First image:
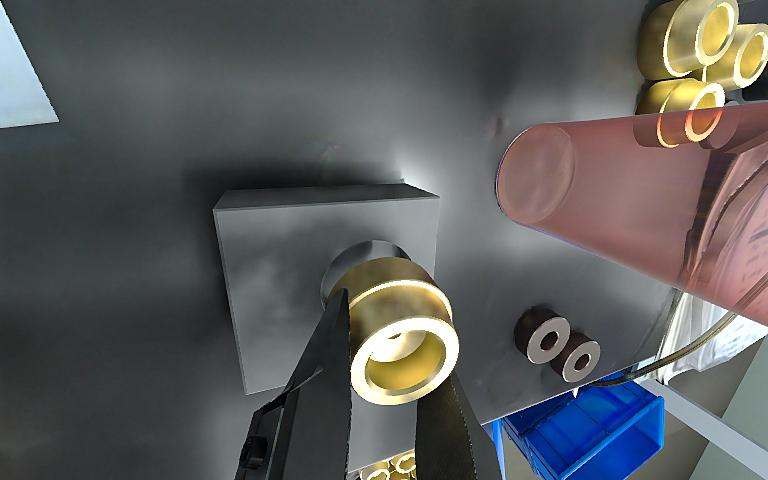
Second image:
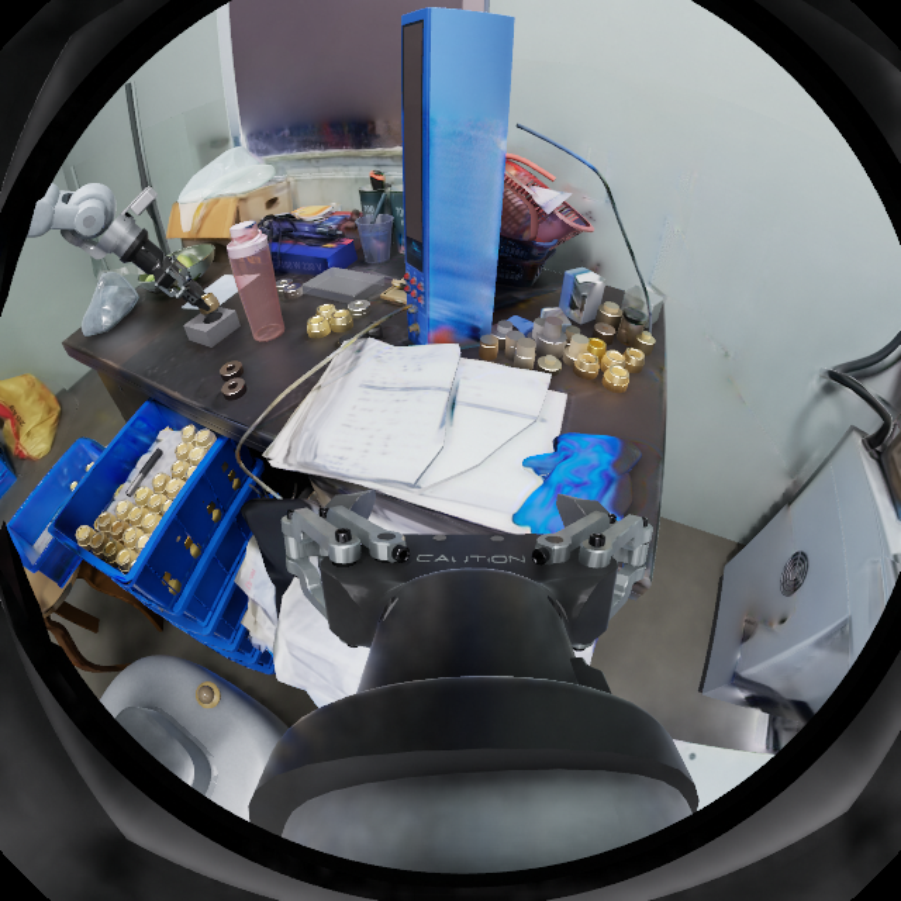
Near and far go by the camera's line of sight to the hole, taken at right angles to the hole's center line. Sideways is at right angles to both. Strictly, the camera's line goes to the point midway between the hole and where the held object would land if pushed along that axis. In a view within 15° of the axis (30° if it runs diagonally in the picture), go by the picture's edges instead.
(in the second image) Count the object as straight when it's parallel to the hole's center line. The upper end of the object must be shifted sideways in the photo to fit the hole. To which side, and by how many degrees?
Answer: Right, 7°
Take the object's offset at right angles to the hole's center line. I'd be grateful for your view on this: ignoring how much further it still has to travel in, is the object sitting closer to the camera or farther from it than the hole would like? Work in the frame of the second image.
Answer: farther
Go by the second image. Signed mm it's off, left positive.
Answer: -1 mm
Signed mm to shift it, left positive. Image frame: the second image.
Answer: 1 mm
